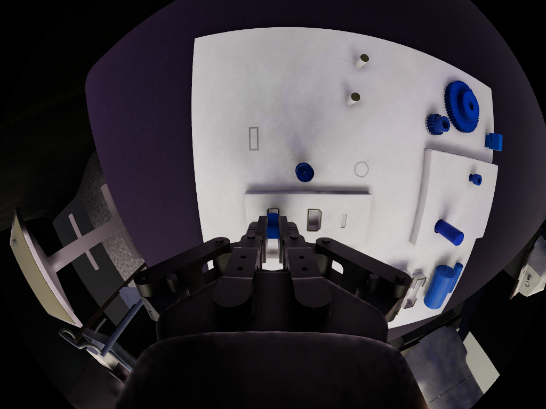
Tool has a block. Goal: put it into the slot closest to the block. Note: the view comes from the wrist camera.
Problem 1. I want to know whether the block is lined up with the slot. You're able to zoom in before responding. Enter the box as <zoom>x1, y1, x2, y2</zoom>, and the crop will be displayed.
<zoom>240, 170, 340, 270</zoom>
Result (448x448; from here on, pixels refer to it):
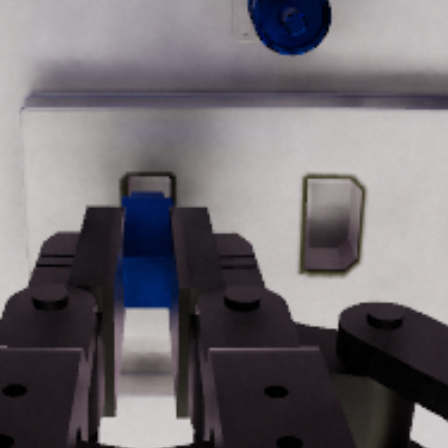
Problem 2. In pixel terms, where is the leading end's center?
[148, 234]
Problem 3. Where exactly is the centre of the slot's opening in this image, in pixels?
[149, 224]
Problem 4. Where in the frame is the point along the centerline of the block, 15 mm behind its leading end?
[149, 260]
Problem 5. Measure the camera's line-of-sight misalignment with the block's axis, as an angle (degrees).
18.2
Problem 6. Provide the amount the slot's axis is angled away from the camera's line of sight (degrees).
22.4
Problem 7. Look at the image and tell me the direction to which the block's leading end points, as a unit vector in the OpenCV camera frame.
[-0.01, -0.22, 0.97]
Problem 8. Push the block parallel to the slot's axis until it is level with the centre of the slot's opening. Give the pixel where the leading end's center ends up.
[149, 227]
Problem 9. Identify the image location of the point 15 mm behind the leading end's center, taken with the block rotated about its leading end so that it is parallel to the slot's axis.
[144, 266]
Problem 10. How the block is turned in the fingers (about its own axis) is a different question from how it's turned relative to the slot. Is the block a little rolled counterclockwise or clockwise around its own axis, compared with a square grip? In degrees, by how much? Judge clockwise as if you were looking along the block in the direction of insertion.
2.1° counterclockwise
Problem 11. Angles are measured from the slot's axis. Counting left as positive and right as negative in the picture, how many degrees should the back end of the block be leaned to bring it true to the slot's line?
3.0°
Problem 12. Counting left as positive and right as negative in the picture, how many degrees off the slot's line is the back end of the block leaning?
-3.0°
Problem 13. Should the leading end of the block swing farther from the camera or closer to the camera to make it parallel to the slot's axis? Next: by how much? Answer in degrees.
5.1° closer
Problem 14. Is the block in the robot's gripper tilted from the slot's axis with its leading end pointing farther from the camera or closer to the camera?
Farther
